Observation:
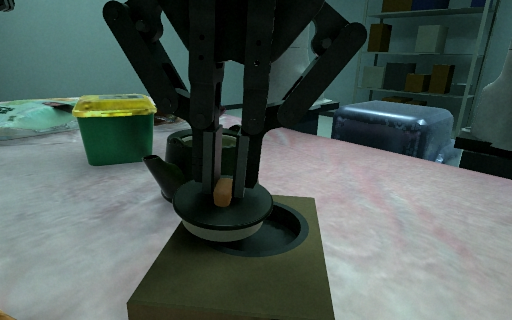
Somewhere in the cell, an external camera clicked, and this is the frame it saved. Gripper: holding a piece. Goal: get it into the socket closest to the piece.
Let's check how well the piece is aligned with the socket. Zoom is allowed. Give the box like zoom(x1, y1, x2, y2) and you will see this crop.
zoom(40, 20, 340, 320)
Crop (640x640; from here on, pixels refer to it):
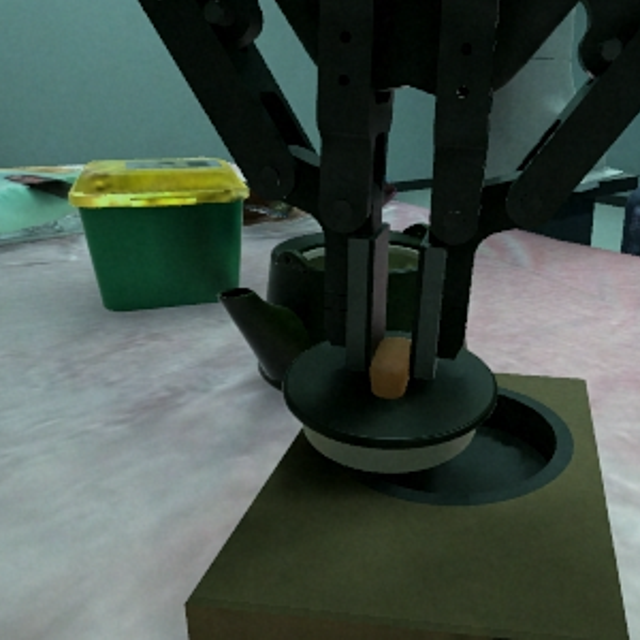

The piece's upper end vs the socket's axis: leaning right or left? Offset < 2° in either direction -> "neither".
right

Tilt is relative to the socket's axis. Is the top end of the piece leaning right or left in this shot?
Right.

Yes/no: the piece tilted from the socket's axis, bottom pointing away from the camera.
yes

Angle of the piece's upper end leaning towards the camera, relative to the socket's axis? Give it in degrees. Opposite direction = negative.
6

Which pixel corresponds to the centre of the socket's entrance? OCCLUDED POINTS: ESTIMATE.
(451, 432)

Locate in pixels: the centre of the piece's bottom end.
(390, 419)

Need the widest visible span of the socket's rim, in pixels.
210 px

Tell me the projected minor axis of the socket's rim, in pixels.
106 px

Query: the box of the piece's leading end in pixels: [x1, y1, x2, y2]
[302, 375, 475, 474]

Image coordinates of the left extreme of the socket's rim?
(347, 432)

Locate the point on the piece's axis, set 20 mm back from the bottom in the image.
(393, 357)

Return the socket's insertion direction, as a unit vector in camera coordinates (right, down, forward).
[-0.03, 0.95, 0.31]

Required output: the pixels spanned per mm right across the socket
3.5

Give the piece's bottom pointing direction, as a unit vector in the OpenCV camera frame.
[-0.08, 0.91, 0.40]

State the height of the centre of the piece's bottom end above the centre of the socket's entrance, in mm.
4 mm

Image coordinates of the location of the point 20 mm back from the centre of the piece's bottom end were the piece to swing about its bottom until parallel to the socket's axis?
(390, 354)

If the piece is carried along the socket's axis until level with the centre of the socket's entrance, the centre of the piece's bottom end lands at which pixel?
(390, 431)
